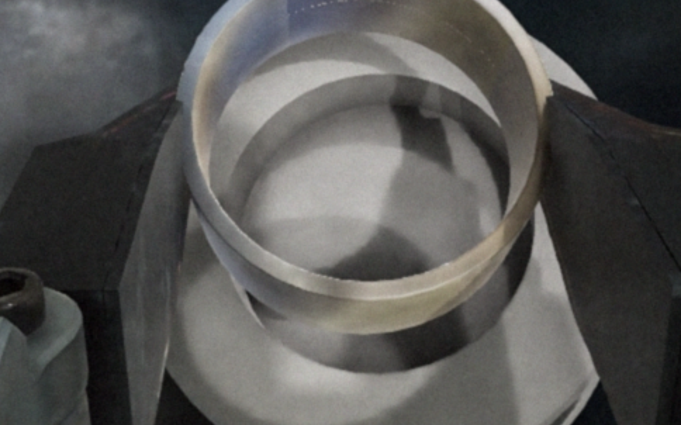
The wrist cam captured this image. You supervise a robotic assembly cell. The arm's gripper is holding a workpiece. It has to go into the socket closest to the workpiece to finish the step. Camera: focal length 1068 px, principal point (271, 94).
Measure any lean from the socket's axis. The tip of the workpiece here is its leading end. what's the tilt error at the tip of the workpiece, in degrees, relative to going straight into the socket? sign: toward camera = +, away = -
-4°
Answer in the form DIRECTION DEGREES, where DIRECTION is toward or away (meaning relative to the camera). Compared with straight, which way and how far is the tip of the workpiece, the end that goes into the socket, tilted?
away 4
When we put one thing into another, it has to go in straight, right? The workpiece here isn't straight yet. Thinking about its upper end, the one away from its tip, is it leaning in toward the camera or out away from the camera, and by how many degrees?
In toward the camera, 4 degrees.
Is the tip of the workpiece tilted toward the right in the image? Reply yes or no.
no
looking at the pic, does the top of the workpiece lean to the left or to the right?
right
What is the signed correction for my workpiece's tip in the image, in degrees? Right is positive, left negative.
8°
